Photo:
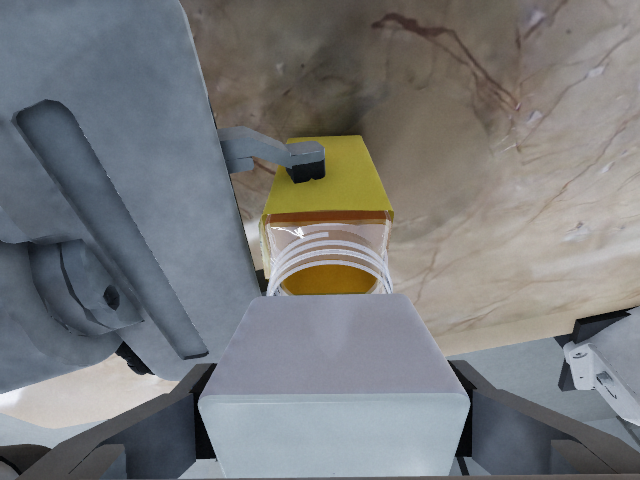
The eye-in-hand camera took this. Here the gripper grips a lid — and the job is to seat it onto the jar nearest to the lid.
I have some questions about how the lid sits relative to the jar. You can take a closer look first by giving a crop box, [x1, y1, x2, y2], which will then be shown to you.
[160, 110, 530, 480]
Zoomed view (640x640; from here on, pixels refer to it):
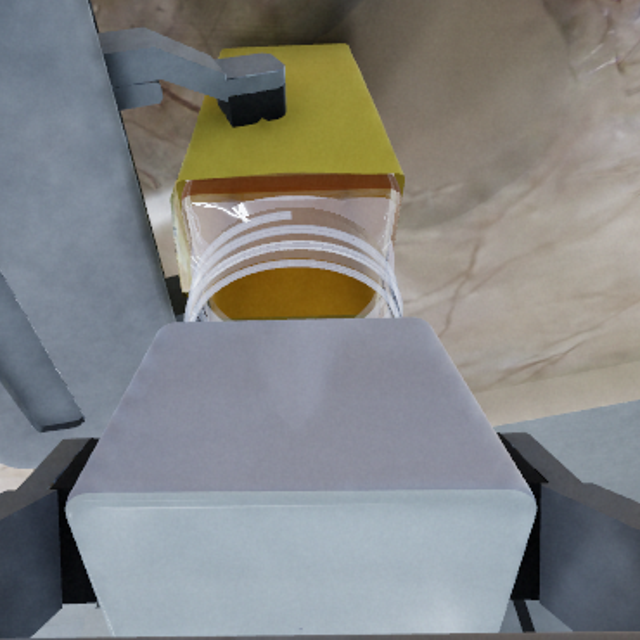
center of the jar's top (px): [294, 341]
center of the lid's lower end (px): [296, 420]
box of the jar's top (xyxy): [187, 262, 403, 400]
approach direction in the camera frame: [0.00, -0.61, 0.79]
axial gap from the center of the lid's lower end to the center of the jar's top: 15.1 mm
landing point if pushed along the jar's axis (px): [293, 358]
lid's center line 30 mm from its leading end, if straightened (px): [302, 607]
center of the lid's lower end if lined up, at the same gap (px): [297, 403]
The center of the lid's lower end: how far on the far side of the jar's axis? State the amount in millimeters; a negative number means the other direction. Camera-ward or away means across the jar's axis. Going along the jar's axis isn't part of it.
6.3
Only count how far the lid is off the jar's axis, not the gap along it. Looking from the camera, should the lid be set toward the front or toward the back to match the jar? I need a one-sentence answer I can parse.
It should be set toward the front.
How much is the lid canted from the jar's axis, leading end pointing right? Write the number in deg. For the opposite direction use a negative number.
1
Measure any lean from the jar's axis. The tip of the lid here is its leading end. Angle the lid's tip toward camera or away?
toward
